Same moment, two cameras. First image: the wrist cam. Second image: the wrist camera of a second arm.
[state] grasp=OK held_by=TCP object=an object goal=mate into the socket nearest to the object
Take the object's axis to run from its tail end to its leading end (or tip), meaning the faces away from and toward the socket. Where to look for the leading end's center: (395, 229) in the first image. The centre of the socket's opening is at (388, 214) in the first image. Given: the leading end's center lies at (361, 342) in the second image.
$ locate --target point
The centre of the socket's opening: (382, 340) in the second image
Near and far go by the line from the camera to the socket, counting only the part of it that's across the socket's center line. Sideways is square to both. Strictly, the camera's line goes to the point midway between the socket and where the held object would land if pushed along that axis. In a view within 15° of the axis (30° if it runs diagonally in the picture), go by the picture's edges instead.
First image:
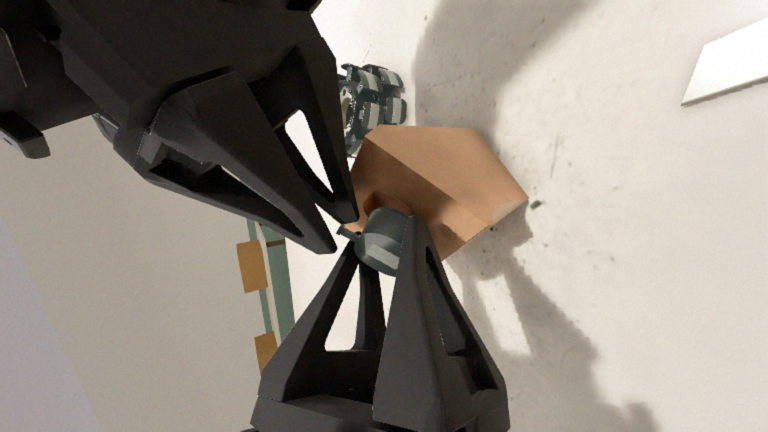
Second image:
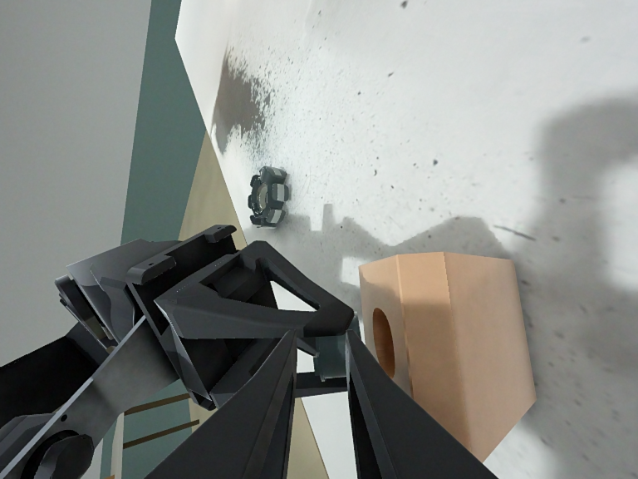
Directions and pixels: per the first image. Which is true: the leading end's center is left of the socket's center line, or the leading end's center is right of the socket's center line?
Right
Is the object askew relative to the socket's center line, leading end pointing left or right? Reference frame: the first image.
Left
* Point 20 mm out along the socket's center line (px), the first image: (373, 236)
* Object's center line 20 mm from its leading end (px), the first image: (385, 256)
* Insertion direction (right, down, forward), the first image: [0.43, -0.59, 0.68]
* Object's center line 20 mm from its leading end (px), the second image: (321, 346)
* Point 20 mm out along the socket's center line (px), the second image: (339, 344)
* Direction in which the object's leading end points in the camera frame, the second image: [0.99, -0.14, -0.09]
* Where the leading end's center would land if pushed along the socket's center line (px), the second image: (378, 340)
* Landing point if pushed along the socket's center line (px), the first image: (400, 220)
